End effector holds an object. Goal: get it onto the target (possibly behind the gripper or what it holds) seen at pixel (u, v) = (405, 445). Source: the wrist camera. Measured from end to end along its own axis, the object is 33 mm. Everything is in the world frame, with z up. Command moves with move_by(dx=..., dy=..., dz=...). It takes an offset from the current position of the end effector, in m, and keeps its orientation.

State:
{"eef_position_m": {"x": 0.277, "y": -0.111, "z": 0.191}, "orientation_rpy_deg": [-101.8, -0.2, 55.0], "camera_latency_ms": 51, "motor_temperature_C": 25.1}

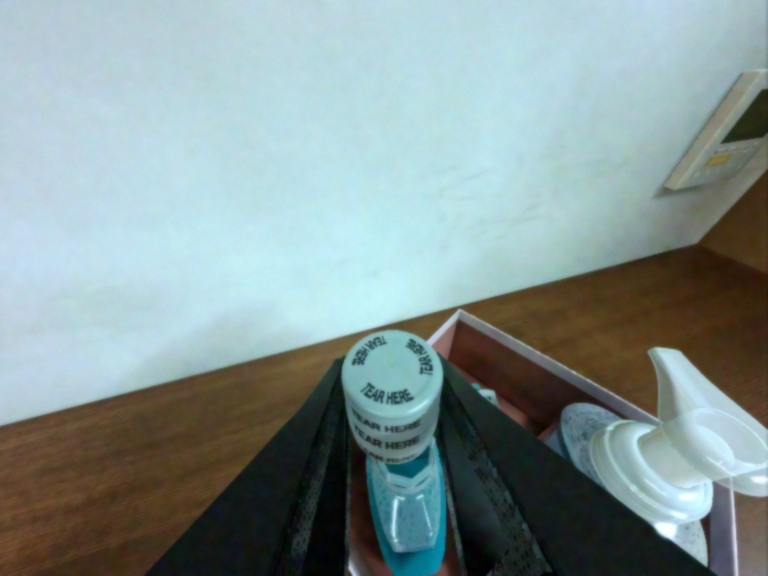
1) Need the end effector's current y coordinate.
-0.111 m

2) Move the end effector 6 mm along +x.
move_by(dx=0.006, dy=0.000, dz=0.000)
